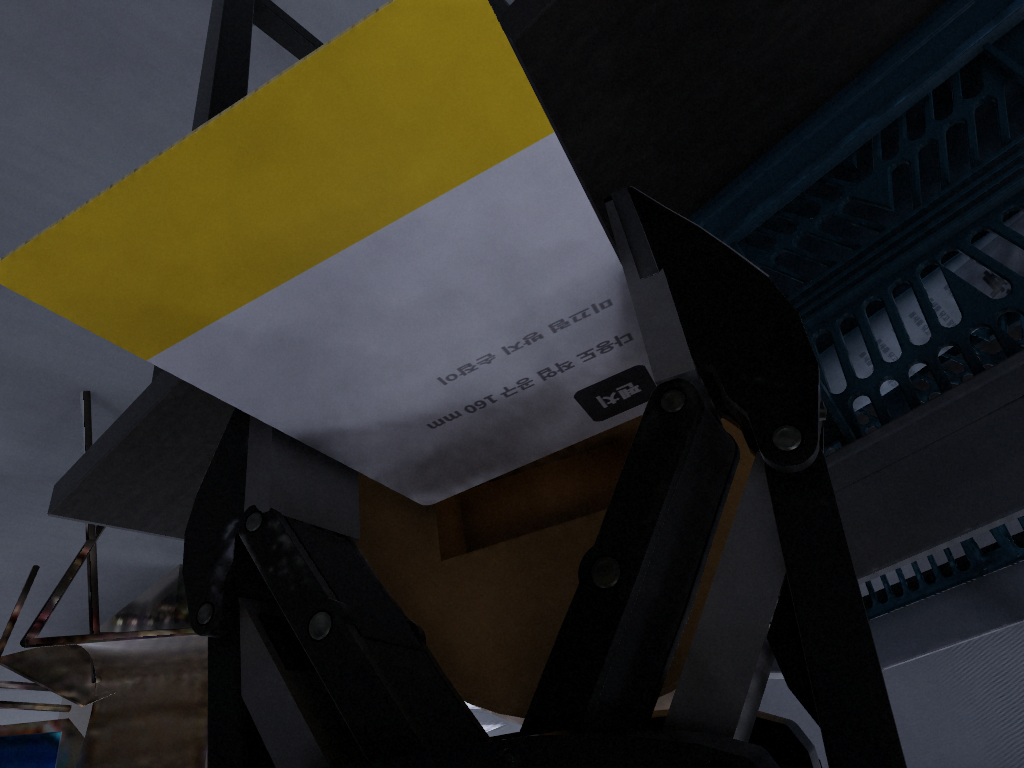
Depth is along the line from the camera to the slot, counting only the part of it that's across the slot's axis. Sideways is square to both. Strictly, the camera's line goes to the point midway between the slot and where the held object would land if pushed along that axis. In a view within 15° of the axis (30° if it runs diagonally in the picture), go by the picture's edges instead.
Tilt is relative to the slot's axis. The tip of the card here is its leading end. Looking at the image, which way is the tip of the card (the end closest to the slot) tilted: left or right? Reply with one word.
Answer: right
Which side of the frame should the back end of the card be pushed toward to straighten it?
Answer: Right
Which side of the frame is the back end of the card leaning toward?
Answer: Left
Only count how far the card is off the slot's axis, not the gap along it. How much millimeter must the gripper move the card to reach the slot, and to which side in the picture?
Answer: 3.1 mm to the left
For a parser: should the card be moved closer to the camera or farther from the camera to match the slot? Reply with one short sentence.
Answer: It should be moved closer to the camera.
